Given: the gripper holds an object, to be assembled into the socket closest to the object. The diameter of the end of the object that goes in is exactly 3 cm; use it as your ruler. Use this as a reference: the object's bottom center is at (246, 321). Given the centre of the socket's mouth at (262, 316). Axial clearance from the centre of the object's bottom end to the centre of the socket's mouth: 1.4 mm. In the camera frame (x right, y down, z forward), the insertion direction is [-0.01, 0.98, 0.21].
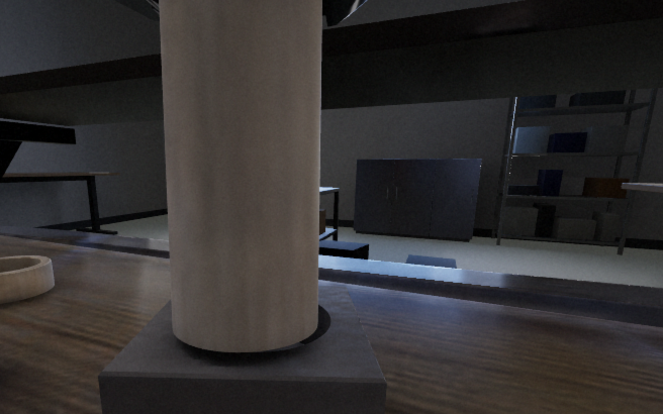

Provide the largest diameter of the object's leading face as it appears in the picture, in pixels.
145 px
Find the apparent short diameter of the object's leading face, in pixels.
52 px
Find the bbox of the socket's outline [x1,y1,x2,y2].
[192, 293, 330, 352]
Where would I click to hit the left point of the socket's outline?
(193, 319)
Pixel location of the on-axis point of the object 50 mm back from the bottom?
(244, 73)
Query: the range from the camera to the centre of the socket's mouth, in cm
8.1 cm
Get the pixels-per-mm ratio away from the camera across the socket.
1.8
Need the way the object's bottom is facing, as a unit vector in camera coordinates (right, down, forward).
[0.00, 0.99, 0.13]
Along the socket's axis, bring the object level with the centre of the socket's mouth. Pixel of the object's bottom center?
(246, 327)
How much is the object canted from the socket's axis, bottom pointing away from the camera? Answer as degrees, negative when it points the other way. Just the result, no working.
-5
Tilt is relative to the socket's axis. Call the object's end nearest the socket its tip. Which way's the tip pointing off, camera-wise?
Toward the camera.
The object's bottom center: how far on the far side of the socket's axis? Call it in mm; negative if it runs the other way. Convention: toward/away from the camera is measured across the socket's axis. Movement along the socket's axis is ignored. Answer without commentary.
-5.2
